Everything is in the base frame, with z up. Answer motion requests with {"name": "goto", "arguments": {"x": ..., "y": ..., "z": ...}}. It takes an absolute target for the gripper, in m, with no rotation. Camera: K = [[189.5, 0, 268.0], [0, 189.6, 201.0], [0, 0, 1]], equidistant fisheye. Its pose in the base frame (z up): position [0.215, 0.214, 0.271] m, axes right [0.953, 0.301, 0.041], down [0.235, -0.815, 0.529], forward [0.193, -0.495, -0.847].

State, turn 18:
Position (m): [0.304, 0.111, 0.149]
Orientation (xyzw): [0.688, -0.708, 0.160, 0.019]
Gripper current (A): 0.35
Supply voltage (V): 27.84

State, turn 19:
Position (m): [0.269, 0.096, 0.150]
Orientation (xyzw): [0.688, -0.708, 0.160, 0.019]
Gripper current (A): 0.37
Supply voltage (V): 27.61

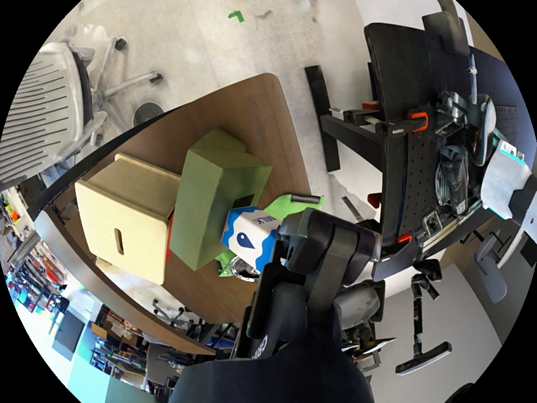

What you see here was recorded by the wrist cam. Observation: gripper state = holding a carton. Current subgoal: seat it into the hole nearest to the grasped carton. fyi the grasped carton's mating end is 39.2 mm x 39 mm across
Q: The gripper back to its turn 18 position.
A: {"name": "goto", "arguments": {"x": 0.304, "y": 0.111, "z": 0.149}}
